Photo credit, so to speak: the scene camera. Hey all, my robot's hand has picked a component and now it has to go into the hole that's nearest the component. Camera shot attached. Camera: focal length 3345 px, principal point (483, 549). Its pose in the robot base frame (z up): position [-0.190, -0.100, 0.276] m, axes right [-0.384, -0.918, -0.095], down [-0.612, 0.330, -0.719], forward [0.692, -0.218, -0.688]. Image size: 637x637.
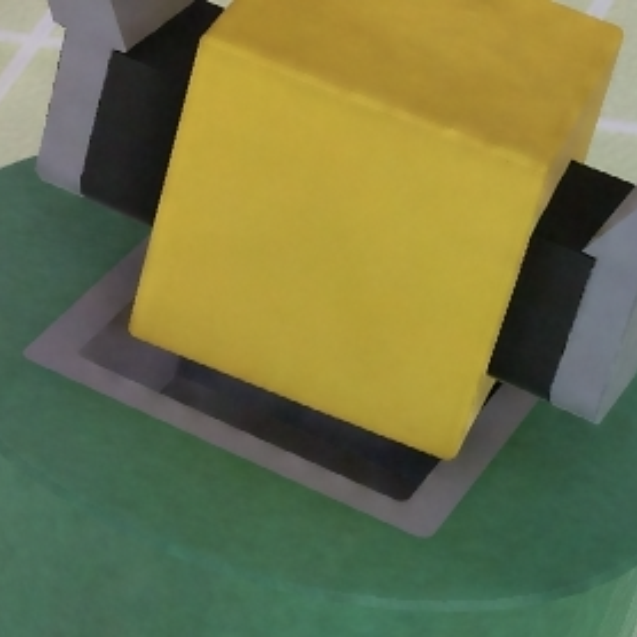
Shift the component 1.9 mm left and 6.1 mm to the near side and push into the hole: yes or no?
No. Turn the component 5° clockwise, as seen from its back end. Then make that move, and guide it straight in.
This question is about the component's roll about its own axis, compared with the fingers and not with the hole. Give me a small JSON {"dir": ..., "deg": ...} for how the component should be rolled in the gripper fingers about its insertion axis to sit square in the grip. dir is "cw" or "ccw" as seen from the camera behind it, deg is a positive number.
{"dir": "cw", "deg": 6}
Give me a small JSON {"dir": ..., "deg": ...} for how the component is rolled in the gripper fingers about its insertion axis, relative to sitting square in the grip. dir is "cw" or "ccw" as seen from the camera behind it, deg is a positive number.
{"dir": "ccw", "deg": 6}
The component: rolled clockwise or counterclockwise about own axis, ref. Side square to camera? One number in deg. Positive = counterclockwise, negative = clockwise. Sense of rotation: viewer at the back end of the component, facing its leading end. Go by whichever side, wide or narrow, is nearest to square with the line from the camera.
-8
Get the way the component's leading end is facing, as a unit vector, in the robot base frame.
[0.01, 0.40, -0.92]
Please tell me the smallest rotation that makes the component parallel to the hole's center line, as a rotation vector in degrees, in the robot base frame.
[0, 0, 0]
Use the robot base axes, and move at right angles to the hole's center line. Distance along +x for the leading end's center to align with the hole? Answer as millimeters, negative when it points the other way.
-4.4
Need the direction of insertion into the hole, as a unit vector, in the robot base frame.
[0.00, 0.40, -0.92]
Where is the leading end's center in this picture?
(338, 322)
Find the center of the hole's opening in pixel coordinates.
(309, 352)
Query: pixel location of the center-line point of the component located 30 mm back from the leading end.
(420, 61)
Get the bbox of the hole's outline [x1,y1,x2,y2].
[72, 214, 528, 505]
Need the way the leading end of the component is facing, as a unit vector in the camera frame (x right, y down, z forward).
[-0.28, 0.79, 0.55]
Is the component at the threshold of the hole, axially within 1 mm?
Yes
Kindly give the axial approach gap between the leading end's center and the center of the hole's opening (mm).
0.7 mm
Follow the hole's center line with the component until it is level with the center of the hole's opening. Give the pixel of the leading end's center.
(337, 328)
